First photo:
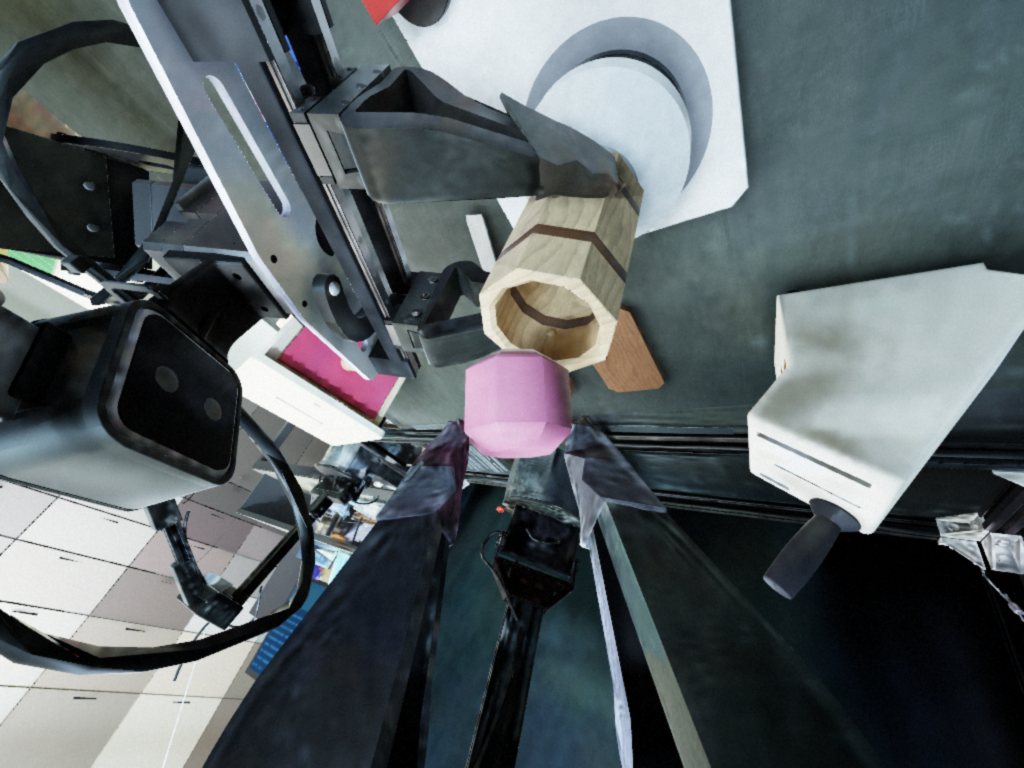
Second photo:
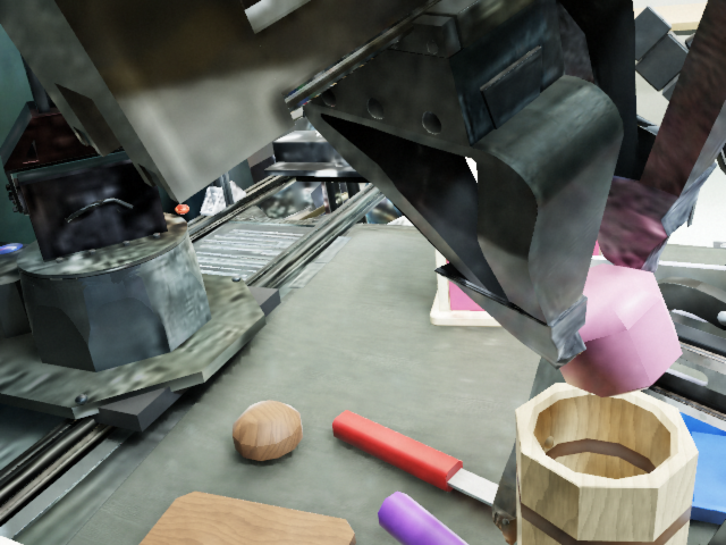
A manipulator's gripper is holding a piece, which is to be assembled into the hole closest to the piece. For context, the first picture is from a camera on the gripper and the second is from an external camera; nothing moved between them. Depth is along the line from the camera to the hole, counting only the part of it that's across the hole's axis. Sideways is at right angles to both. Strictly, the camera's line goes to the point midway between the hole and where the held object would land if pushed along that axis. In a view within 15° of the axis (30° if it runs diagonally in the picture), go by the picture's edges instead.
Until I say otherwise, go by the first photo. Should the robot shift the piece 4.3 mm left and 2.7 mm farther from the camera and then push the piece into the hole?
No. That move goes the wrong way. Swing the piece's rear end 20° left and 10° closer to the camera, pivoting on its leading end. Shift the piece 4.3 mm right and 2.7 mm farther from the camera. Then push it straight in.
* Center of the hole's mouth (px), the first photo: (544, 327)
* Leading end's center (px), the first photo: (515, 363)
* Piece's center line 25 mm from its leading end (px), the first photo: (518, 452)
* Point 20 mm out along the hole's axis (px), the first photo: (526, 377)
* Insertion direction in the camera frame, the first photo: [0.30, -0.79, 0.53]
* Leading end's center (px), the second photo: (626, 368)
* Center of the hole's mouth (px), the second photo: (601, 429)
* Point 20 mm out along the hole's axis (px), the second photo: (604, 363)
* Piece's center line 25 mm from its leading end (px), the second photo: (590, 288)
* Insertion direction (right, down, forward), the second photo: [0.11, 0.91, 0.41]
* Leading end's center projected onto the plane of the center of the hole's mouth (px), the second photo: (622, 429)
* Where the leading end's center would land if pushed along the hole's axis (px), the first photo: (533, 317)
